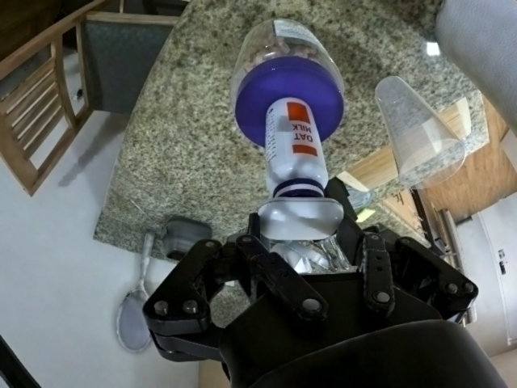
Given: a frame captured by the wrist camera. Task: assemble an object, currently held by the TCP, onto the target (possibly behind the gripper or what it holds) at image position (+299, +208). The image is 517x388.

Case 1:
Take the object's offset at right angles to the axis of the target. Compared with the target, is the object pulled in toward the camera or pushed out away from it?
Pulled in

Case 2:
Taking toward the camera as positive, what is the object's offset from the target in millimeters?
2 mm
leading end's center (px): [298, 208]
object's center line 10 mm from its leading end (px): [299, 221]
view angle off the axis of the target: 61 deg
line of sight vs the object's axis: 60 deg
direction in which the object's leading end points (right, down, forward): [0.02, -0.83, 0.55]
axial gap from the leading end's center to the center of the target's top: 1 mm
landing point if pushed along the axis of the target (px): [298, 207]
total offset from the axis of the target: 2 mm
